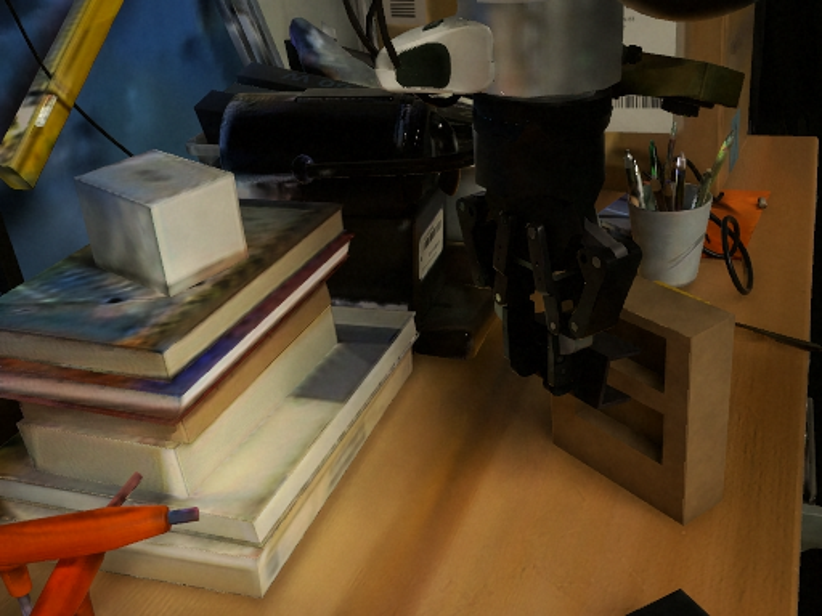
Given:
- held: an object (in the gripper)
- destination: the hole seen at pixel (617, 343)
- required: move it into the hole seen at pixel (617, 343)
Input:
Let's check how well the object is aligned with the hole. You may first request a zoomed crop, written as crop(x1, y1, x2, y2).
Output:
crop(490, 210, 720, 440)
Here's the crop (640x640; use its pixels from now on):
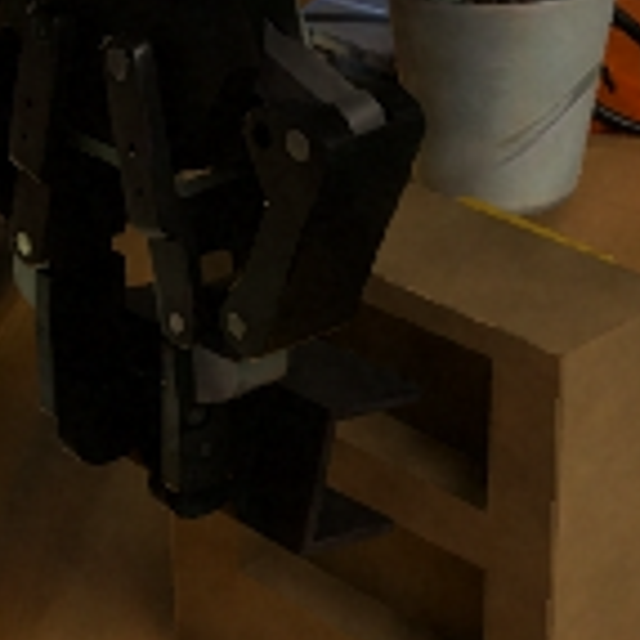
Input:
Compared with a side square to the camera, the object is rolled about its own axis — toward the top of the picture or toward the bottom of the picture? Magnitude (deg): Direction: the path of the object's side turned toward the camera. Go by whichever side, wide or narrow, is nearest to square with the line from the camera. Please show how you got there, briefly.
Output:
Across its leading end, its midline runs from (272, 468) to (300, 326)
Square to the camera, that would run from (303, 473) to (269, 323)
So it's rolled about 31° toward the bottom of the picture
So: down, 31°
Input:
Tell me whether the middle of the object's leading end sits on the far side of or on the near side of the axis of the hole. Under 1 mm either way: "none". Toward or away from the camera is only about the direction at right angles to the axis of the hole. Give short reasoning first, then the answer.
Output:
Leading end at (286, 398), hole at (355, 372)
Gap along the axis ≈ 5.6 mm
Pushed straight in, it lands at (303, 389)
Its miss has a component of 53.8 px to the far side
Scale that way ≈ 2.69 px/mm
Offset = 53.8 / 2.69 = 20.0 mm
So: far side
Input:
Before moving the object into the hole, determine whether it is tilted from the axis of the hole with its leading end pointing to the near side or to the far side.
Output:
far side
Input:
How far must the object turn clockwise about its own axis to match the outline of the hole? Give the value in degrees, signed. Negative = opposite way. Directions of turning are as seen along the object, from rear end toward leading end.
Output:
-1
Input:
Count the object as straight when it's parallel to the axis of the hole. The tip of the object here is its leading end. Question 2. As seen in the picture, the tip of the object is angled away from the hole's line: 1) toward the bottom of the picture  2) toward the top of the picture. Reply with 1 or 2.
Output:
1
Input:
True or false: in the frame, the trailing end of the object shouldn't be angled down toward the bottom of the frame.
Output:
False
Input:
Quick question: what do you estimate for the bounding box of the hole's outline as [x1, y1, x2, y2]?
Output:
[231, 240, 492, 513]
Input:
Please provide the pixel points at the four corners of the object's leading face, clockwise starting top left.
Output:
(186, 271), (424, 387), (393, 533), (162, 408)
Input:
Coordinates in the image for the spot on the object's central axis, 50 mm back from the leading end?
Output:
(133, 431)
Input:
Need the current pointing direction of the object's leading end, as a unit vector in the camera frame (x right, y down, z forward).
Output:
[0.80, -0.12, 0.59]
